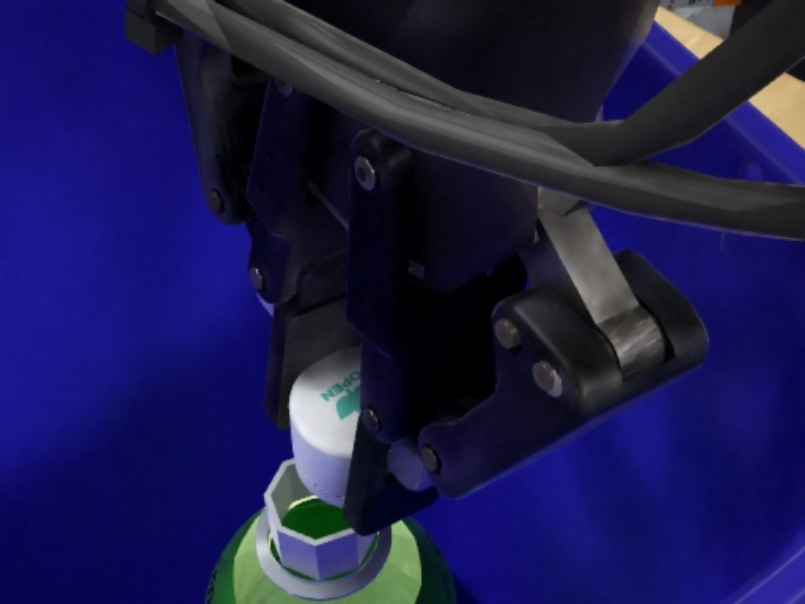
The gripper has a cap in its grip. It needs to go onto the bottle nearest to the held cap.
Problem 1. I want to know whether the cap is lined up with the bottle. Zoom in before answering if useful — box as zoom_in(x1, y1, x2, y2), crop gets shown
zoom_in(190, 270, 520, 600)
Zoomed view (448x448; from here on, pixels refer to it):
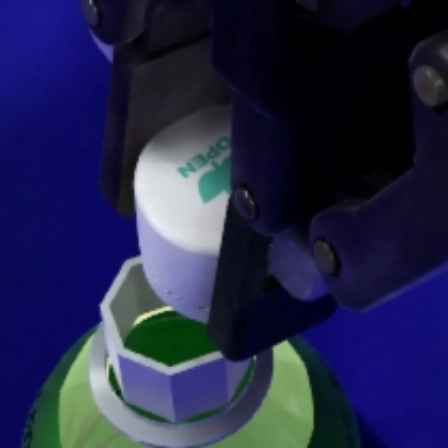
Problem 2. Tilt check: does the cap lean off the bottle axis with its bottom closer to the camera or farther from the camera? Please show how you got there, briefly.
Bottom at (231, 249)
20 mm back along its center line: (227, 178)
If it were straight, that would be at (226, 183)
The difference has a component of 5.2 px farther from the camera
At about 5.34 px/mm, that's 5.2 / 5.34 = 1.0 mm
Its top leans asin(1.0 / 20) = 3° that way, so its bottom points closer to the camera
Final answer: Closer
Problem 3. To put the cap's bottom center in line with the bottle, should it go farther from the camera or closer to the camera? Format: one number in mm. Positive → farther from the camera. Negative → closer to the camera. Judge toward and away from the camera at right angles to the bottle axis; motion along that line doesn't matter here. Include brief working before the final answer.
Bottom at (231, 249), bottle at (174, 307)
Gap along the axis ≈ 4.6 mm
Pushed straight on, it lands at (231, 263)
Its miss has a component of 38.2 px farther from the camera
Scale that way ≈ 5.25 px/mm
Offset = 38.2 / 5.25 = 7.3 mm
Final answer: -7.3
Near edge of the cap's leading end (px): (238, 326)
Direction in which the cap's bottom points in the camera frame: [0.01, 0.64, 0.77]
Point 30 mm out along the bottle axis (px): (163, 209)
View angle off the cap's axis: 34°
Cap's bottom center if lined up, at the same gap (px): (172, 293)
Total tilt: 3°
